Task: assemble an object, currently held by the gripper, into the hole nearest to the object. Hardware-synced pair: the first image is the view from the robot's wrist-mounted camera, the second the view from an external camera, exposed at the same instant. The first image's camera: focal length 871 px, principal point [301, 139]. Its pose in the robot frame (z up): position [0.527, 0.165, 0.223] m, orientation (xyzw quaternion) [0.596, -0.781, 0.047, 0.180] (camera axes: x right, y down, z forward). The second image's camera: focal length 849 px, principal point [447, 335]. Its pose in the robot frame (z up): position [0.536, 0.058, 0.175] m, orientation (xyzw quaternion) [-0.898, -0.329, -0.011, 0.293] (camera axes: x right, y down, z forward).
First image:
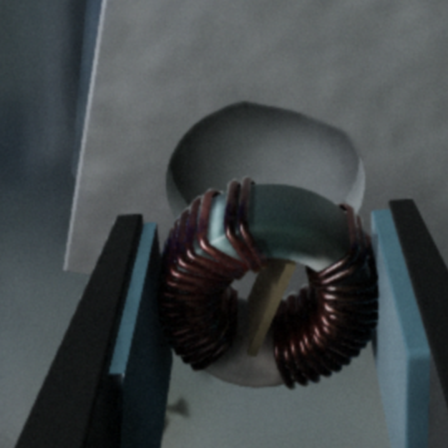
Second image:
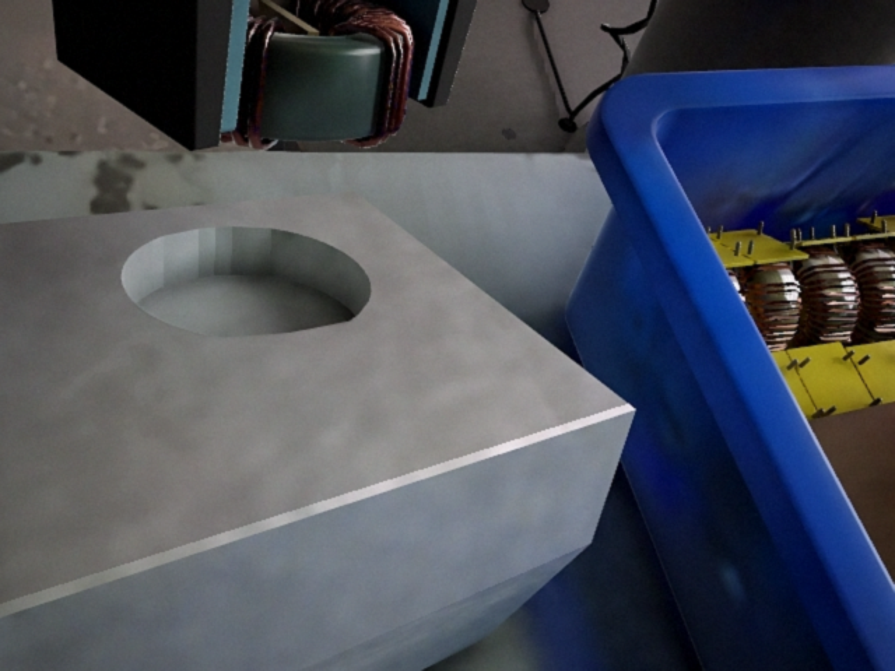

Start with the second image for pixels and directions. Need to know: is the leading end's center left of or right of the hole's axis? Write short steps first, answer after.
Leading end at [280, 120], hole at [250, 276]
Gap along the axis ≈ 29.1 mm
Pushed straight in, it lands at [269, 289]
Its miss has a component of 20.0 px right
Scale that way ≈ 6.04 px/mm
Offset = 20.0 / 6.04 = 3.3 mm
So: Right
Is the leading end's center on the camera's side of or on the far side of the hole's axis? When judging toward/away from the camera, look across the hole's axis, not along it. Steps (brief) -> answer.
The second image: leading end at [280, 120], hole at [250, 276]
The first image: leading end at [268, 252], hole at [265, 187]
Let g be the gap along the axis, d the offset away from the second image's camera, and s the offset to the right in the second image
s ≈ 3.3 mm
In the second image it looks 23.8 mm out along the axis: 0.89 g + 0.46 d - 0.01 s = 23.8
In the first image it looks 0.2 mm across the axis (right is positive): -0.64 d - 0.77 s = 0.2
Solving: g = 29.0 mm, d = -4.3 mm
So: Camera's side
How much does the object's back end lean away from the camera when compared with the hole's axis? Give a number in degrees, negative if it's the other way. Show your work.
If it were straight, the object would be seen about 73° from end-on
It's seen about 73° from end-on
Its back end leans 73 - 73 = 0°
So: 0
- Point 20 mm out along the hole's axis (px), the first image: [267, 246]
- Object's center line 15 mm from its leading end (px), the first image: [270, 311]
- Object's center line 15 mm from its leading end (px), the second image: [285, 16]
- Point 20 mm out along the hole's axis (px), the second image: [256, 165]
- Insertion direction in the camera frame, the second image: [-0.16, 0.85, 0.50]
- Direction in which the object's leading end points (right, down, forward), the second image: [-0.15, 0.86, 0.50]
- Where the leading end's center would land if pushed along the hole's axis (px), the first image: [266, 165]
